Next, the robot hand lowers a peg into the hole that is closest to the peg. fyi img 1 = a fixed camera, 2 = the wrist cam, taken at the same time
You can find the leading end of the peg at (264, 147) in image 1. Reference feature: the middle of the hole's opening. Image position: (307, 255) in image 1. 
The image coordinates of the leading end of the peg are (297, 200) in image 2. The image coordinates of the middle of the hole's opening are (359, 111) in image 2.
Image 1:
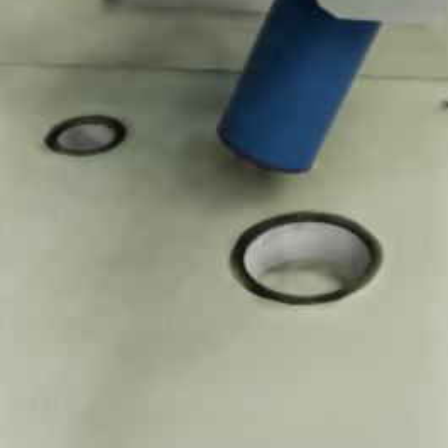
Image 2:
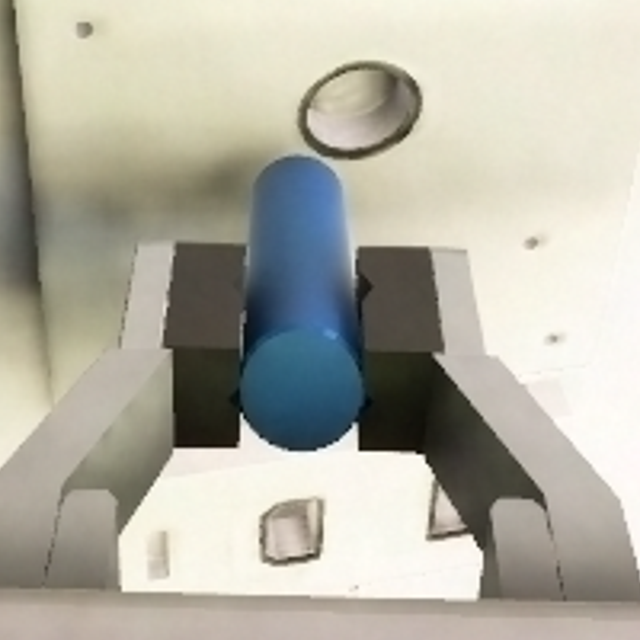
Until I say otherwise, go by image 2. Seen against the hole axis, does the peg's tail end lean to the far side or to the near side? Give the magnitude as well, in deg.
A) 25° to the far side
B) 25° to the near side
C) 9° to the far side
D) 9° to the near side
B

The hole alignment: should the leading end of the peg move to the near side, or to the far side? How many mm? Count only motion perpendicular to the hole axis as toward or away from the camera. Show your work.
Image 2: leading end at (297, 200), hole at (359, 111)
Image 1: leading end at (264, 147), hole at (307, 255)
Let g be the gap along the axis, d the offset away from image 2's camera, and s the offset to the right in image 2
s ≈ -13.9 mm
In image 2 it looks 10.3 mm out along the axis: 0.72 g + 0.7 d + 0.03 s = 10.3
In image 1 it looks -6.5 mm across the axis (right is positive): -0.98 d + 0.17 s = -6.5
Solving: g = 10.8 mm, d = 4.2 mm
Answer: Near side, 4.2 mm

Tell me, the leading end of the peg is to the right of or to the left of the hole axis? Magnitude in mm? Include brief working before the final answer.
Leading end at (297, 200), hole at (359, 111)
Gap along the axis ≈ 11.0 mm
Pushed straight in, it lands at (287, 150)
Its miss has a component of 79.7 px left
Scale that way ≈ 5.75 px/mm
Offset = 79.7 / 5.75 = 13.9 mm
Answer: Left, 13.9 mm
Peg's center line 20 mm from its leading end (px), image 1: (317, 35)
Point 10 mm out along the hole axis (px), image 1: (307, 201)
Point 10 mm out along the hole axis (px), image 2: (372, 155)
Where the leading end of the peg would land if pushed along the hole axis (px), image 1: (265, 205)
